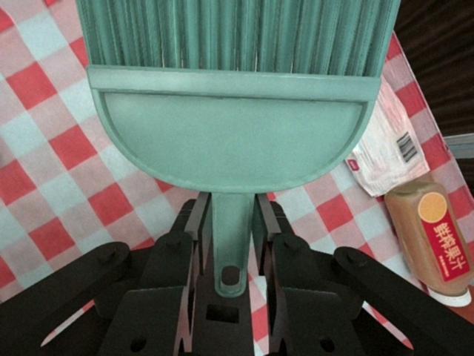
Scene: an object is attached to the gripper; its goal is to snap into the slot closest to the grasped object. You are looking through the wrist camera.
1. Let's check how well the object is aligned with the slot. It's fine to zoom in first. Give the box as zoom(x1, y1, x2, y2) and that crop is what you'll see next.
zoom(160, 200, 310, 350)
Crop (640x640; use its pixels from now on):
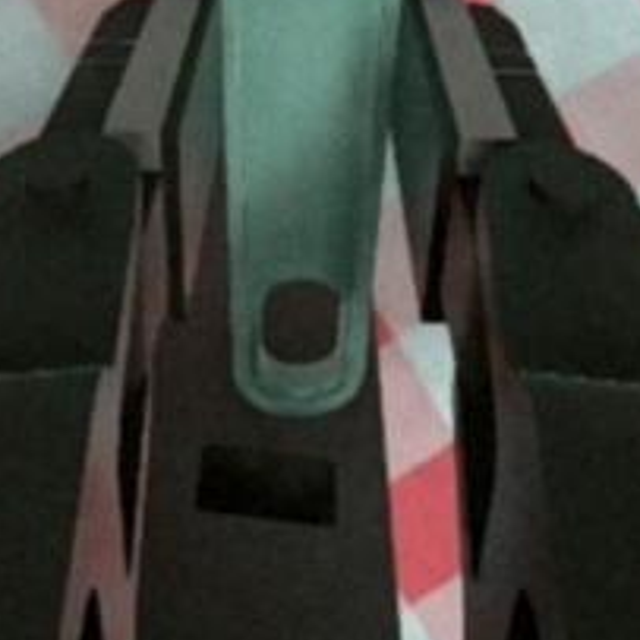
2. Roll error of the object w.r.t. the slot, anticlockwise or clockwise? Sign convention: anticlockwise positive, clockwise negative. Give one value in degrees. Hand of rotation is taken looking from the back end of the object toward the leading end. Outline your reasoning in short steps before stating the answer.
Across its leading end, its midline runs from (264, 395) to (331, 395)
Matched to the slot, that would run from (264, 395) to (331, 396)
So it's rolled about 0°
=> 0
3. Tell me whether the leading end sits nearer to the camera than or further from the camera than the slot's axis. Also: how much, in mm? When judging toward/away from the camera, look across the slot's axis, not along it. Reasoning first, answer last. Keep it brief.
Leading end at (297, 395), slot at (267, 483)
Gap along the axis ≈ 22.6 mm
Pushed straight in, it lands at (271, 488)
Its miss has a component of 3.0 px nearer to the camera
Scale that way ≈ 6.02 px/mm
Offset = 3.0 / 6.02 = 0.5 mm
=> nearer, 0.5 mm
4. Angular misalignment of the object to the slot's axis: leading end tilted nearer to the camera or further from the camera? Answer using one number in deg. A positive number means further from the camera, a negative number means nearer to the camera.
+2
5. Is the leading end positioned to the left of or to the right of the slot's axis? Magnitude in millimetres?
right, 0.8 mm
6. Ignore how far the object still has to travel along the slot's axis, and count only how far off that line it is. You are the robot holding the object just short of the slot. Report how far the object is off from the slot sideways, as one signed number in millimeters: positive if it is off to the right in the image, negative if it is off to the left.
+0.8 mm
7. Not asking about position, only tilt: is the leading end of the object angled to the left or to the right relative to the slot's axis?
right
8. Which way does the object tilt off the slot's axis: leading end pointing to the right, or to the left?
right
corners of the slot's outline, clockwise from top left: (202, 441), (335, 458), (336, 528), (193, 510)
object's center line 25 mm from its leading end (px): (301, 275)
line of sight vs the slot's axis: 34°
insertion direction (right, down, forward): [-0.21, 0.91, 0.36]
